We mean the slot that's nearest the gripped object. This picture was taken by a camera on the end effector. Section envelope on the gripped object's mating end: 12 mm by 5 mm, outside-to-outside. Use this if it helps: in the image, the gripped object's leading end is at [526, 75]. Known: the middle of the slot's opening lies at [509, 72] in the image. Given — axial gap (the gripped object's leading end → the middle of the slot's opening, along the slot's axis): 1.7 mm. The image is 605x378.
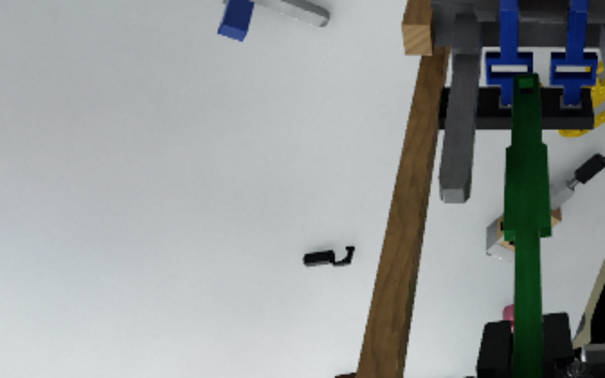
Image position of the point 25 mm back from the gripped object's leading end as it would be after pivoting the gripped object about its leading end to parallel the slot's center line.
[526, 109]

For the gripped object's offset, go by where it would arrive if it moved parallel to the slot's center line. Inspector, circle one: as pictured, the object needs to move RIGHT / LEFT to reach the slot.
Left

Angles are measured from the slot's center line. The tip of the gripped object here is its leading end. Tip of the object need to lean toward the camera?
Yes

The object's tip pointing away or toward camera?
away

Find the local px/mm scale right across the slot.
2.2

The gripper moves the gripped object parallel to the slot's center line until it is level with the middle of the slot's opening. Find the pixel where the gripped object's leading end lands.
[526, 72]

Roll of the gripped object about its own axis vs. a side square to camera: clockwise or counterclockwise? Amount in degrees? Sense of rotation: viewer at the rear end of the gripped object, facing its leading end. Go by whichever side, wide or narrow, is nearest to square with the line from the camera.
5° counterclockwise

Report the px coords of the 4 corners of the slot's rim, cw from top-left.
[489, 66], [528, 66], [528, 78], [490, 78]

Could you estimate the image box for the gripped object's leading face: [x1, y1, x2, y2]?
[515, 71, 537, 78]

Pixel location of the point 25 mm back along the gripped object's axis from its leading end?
[526, 104]
